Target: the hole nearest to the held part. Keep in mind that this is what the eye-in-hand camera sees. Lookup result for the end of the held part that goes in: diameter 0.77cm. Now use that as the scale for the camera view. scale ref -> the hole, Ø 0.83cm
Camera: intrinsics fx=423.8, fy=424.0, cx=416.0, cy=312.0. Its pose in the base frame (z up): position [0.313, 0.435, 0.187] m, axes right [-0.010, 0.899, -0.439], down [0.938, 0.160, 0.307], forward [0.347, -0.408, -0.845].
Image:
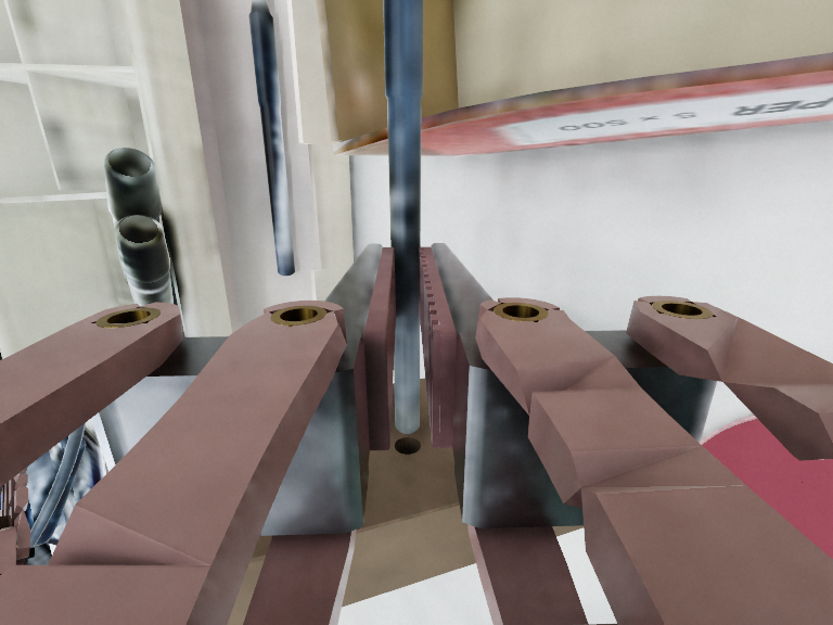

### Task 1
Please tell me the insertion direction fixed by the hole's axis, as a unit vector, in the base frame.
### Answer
[1.00, 0.00, 0.00]
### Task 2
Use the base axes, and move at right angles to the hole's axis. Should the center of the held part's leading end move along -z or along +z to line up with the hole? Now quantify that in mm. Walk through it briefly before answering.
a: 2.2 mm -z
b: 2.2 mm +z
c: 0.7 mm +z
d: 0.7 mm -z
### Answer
Move right ≈ 0.1 mm, along [0.00, 0.89, -0.45]
Move to the far side ≈ -2.5 mm, along [0.00, -0.45, -0.89]
z: 0.1 × -0.45 + -2.5 × -0.89 = 2.2 mm
=> b
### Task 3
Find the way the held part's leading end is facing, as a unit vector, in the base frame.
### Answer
[1.00, -0.02, -0.07]
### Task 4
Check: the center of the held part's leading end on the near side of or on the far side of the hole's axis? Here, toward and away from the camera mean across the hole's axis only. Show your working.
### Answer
Leading end at (407, 427), hole at (407, 445)
Gap along the axis ≈ 5.0 mm
Pushed straight in, it lands at (407, 440)
Its miss has a component of 4.9 px to the far side
Scale that way ≈ 1.99 px/mm
Offset = 4.9 / 1.99 = 2.5 mm
=> far side
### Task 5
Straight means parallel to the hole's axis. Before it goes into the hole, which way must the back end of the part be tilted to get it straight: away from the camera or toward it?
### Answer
The back end must be tilted 4° away from the camera.
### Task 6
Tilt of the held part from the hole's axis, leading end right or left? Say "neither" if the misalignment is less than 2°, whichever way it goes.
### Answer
neither
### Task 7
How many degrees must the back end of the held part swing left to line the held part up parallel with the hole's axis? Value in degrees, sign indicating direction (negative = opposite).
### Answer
-1
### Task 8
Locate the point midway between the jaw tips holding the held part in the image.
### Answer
(407, 284)
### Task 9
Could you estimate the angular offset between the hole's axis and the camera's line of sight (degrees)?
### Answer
52
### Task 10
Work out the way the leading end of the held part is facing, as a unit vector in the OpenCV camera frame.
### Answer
[0.00, 0.91, 0.42]
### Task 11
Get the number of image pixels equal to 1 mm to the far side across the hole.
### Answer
2.0
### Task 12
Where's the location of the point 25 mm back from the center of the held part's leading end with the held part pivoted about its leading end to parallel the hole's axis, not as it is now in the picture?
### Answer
(407, 356)
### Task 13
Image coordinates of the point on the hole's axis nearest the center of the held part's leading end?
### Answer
(407, 432)
